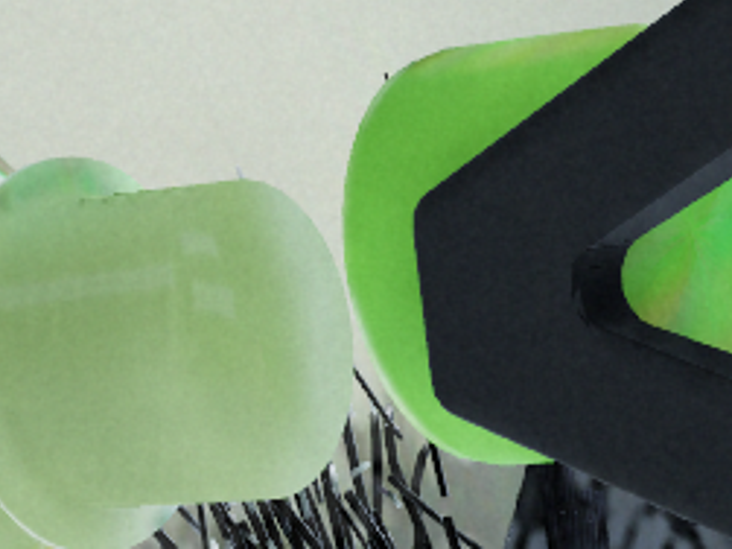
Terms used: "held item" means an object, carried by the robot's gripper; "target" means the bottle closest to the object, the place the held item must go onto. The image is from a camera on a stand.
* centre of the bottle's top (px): [260, 338]
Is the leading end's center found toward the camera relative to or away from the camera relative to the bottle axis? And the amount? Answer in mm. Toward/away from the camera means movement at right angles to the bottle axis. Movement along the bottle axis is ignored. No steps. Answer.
0 mm
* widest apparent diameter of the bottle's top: 323 px
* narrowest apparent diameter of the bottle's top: 193 px
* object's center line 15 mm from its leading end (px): [641, 232]
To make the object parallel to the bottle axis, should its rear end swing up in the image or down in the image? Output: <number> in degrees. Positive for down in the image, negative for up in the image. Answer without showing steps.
1
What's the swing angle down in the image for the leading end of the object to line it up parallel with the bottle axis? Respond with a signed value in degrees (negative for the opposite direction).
-1
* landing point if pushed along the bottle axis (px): [252, 282]
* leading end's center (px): [467, 256]
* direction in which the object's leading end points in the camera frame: [-0.74, 0.19, 0.64]
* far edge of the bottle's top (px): [355, 326]
